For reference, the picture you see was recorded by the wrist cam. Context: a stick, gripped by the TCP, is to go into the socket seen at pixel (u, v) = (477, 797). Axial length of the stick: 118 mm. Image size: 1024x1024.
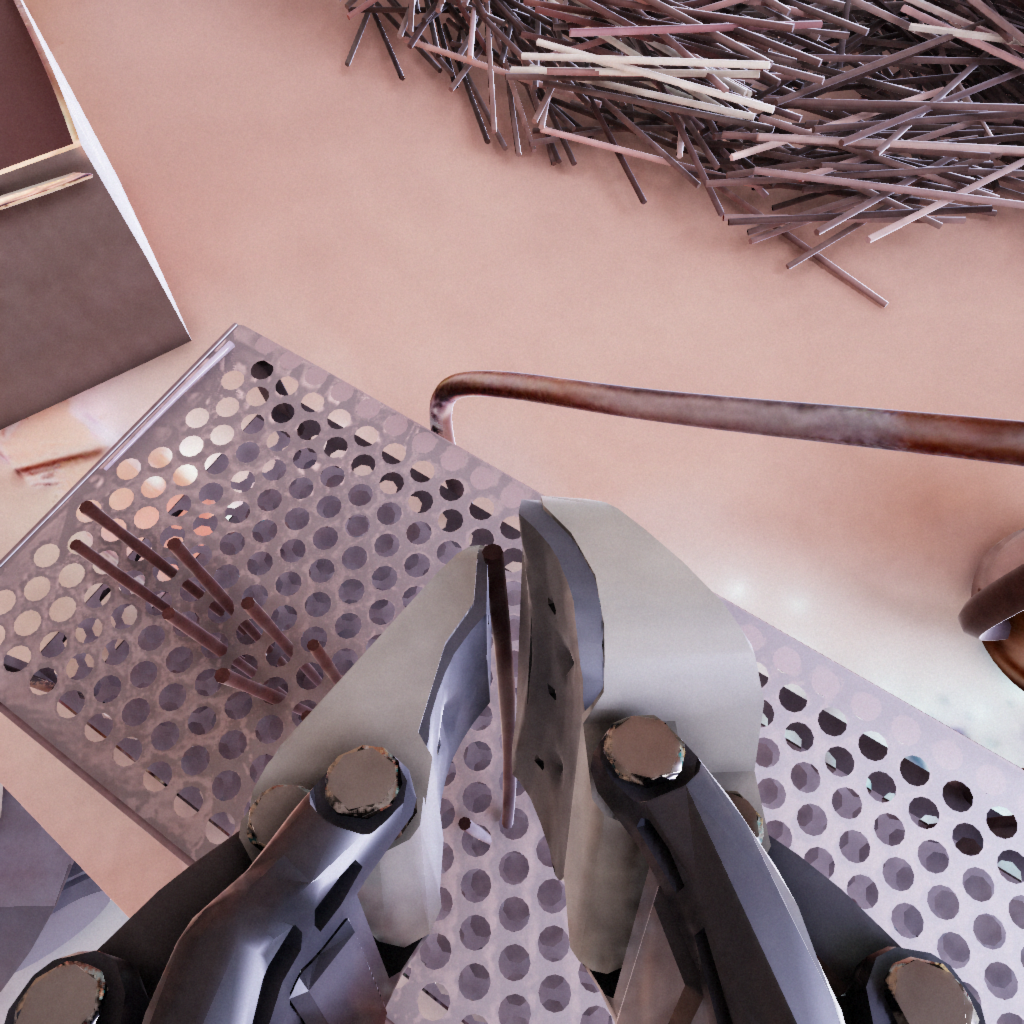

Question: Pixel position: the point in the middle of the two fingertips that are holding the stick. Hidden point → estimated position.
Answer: (499, 557)
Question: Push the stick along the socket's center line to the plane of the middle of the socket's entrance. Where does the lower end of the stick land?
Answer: (508, 824)
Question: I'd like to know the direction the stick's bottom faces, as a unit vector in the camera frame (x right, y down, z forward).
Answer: [0.01, 0.65, 0.76]
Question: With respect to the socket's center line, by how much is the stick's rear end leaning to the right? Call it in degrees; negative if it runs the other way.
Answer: +0.4
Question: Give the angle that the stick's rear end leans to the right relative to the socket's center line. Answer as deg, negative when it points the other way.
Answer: +0.4
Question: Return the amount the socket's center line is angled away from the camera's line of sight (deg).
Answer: 5.7
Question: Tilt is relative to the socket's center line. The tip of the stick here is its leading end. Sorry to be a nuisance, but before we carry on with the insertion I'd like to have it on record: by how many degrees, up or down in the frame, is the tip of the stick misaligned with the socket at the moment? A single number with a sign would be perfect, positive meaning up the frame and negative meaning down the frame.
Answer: -15.7°
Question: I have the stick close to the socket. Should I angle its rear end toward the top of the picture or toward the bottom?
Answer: Bottom
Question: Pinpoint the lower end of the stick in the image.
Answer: (507, 823)
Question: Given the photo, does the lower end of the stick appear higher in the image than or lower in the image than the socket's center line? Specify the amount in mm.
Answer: 7 mm lower
